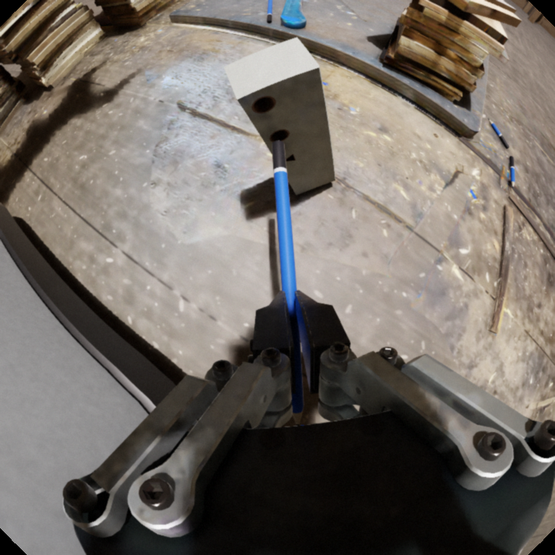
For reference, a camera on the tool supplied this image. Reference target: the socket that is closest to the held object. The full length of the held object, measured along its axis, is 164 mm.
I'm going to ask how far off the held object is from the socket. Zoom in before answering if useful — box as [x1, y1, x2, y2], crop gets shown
[220, 80, 320, 180]
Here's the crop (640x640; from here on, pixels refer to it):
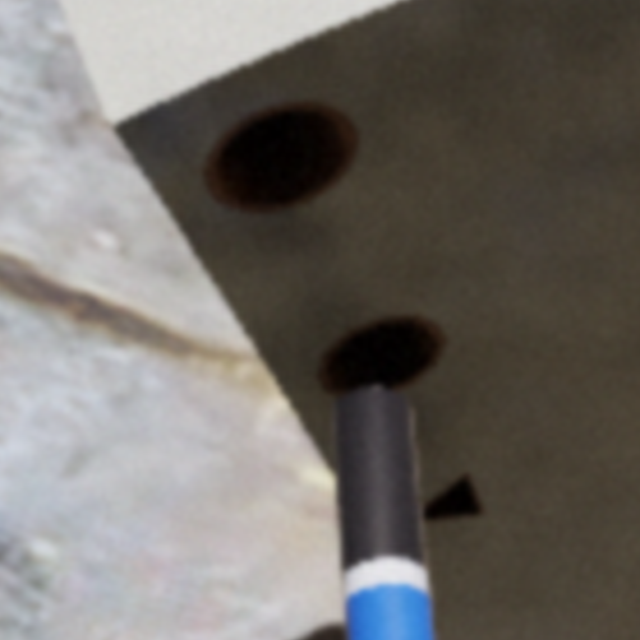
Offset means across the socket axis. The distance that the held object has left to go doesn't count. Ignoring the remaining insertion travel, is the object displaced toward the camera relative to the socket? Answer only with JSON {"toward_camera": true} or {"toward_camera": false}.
{"toward_camera": true}
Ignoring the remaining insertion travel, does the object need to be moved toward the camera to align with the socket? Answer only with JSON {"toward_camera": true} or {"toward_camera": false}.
{"toward_camera": false}
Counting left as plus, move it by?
-2.5 mm
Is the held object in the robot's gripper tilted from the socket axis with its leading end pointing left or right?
right
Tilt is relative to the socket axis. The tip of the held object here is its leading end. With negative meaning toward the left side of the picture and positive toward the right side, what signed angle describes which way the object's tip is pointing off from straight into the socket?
+14°
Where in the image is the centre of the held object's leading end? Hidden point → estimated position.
(369, 397)
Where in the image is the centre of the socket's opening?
(381, 358)
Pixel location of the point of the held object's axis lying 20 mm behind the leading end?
(385, 578)
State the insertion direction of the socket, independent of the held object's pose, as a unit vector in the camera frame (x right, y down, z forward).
[-0.32, -0.94, 0.09]
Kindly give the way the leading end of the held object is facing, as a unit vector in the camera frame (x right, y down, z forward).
[-0.07, -0.99, 0.09]
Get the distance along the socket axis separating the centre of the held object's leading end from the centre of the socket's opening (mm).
5.6 mm
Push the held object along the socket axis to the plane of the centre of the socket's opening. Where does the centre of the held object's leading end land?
(350, 354)
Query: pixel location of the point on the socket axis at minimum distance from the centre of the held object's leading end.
(400, 402)
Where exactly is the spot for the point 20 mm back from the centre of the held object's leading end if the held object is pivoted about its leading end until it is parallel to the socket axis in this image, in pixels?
(441, 569)
